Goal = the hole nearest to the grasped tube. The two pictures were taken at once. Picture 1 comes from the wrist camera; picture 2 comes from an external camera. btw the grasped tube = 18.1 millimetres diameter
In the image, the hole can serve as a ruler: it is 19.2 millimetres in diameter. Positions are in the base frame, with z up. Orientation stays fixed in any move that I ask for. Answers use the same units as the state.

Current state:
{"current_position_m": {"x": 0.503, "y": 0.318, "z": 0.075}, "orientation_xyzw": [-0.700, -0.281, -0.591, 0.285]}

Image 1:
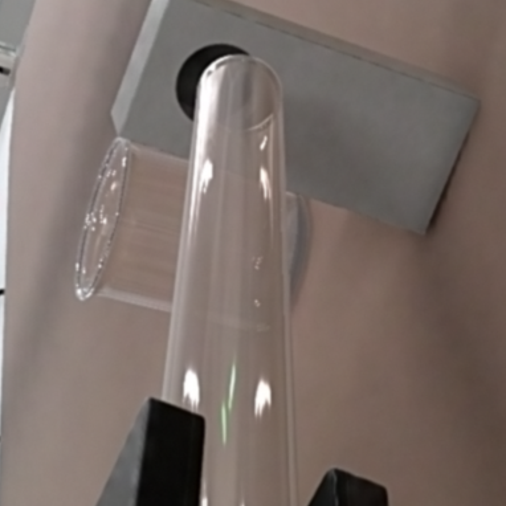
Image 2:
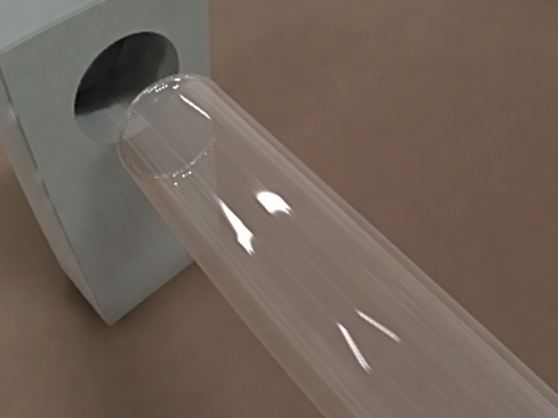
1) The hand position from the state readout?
{"x": 0.503, "y": 0.318, "z": 0.075}
